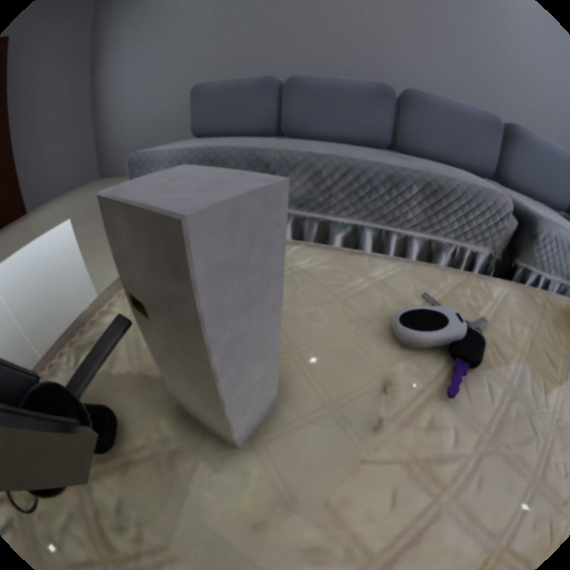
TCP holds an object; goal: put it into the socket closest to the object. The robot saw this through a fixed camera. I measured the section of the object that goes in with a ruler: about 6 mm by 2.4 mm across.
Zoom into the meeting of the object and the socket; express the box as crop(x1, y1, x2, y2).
crop(50, 270, 190, 410)
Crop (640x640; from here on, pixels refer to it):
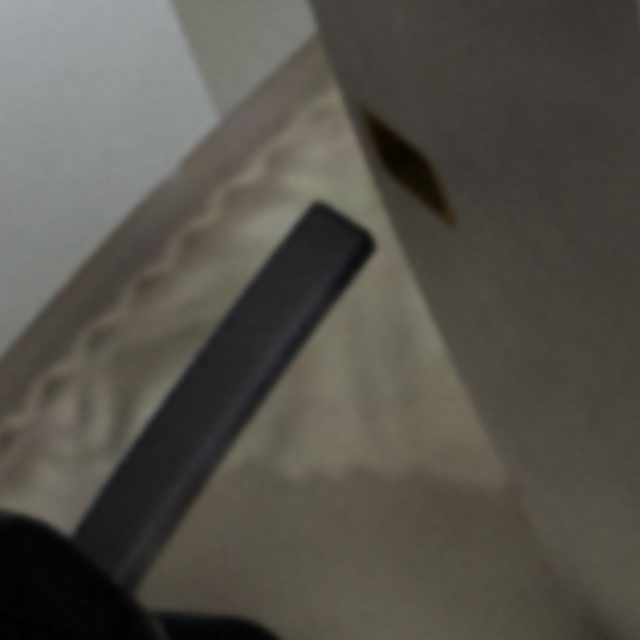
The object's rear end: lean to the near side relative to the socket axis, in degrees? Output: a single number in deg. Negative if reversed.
1
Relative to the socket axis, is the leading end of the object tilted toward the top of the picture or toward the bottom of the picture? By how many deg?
16 degrees up
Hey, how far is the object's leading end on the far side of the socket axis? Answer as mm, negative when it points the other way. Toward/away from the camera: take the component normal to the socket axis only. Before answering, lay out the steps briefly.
Leading end at (348, 220), socket at (405, 165)
Gap along the axis ≈ 4.3 mm
Pushed straight in, it lands at (395, 187)
Its miss has a component of 20.8 px to the far side
Scale that way ≈ 3.7 px/mm
Offset = 20.8 / 3.7 = 5.6 mm
Answer: 5.6
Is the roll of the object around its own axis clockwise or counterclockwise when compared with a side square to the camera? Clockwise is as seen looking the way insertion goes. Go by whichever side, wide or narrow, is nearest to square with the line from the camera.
Counterclockwise
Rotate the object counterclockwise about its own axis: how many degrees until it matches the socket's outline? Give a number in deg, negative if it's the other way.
13
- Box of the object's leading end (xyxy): [317, 196, 380, 244]
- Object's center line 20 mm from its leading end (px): (181, 446)
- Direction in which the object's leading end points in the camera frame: [0.36, -0.69, 0.63]
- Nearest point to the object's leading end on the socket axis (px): (356, 199)
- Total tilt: 16 degrees
